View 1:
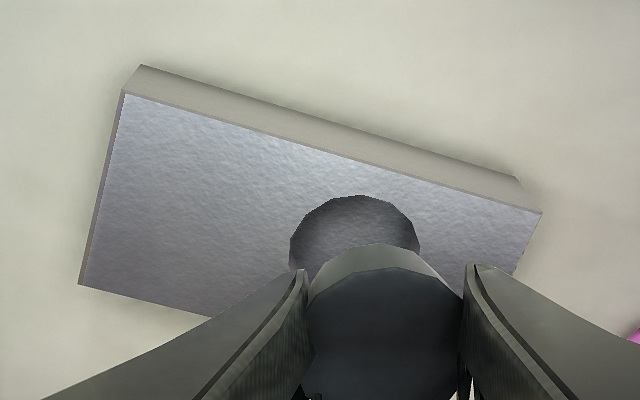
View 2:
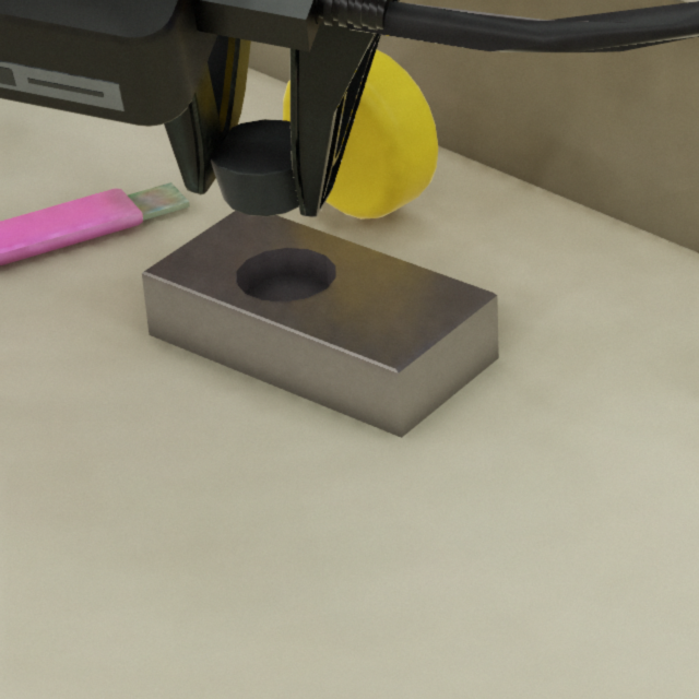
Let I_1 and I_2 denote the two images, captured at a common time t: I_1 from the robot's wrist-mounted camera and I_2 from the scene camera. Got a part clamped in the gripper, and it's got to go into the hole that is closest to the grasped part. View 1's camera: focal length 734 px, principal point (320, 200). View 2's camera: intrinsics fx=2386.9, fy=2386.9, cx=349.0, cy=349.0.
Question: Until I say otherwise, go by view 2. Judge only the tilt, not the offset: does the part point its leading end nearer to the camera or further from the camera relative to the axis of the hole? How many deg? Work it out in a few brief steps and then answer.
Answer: Leading end at (267, 195)
10 mm back along its center line: (263, 154)
If it were straight, that would be at (264, 153)
The difference has a component of 0.5 px nearer to the camera
At about 2.35 px/mm, that's 0.5 / 2.35 = 0.2 mm
Its tail end leans asin(0.2 / 10) = 1° that way, so its leading end points further from the camera
Answer: Further, 1 degree

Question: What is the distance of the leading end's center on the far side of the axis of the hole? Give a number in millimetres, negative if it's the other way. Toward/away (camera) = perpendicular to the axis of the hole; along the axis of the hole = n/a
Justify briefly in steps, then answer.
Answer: View 2: leading end at (267, 195), hole at (285, 274)
View 1: leading end at (373, 301), hole at (354, 255)
Let g be the gap along the axis, d the offset away from view 2's camera, and s the offset to the right in view 2
s ≈ -2.5 mm
In view 2 it looks 16.7 mm out along the axis: 0.85 g + 0.53 d = 16.7
In view 1 it looks 6.6 mm out along the axis: 0.48 g + 0.86 d + 0.2 s = 6.6
Solving: g = 22.2 mm, d = -4.2 mm
Answer: -4.2

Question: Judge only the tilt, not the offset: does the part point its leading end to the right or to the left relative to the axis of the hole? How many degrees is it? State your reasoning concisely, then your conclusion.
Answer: Leading end at (267, 195)
10 mm back along its center line: (263, 154)
If it were straight, that would be at (264, 153)
The difference has a component of 0.5 px to the left
At about 4.84 px/mm, that's 0.5 / 4.84 = 0.1 mm
Its tail end leans asin(0.1 / 10) = 1° that way, so its leading end points to the right
Answer: Right, 1 degree

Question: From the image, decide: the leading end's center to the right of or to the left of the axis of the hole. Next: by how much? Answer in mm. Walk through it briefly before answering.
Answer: Leading end at (267, 195), hole at (285, 274)
Gap along the axis ≈ 22.2 mm
Pushed straight in, it lands at (275, 285)
Its miss has a component of 11.4 px to the left
Scale that way ≈ 4.66 px/mm
Offset = 11.4 / 4.66 = 2.4 mm
Answer: Left, 2.4 mm

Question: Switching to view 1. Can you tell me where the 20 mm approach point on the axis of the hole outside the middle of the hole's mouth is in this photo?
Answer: (366, 322)

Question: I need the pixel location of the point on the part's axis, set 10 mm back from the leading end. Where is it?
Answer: (382, 343)

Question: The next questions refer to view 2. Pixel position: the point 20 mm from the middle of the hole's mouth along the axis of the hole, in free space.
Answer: (279, 194)

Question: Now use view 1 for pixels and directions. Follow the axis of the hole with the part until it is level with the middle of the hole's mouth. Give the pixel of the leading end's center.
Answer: (358, 229)

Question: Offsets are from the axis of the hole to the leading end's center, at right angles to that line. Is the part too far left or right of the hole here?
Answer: right

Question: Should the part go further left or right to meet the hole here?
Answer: left
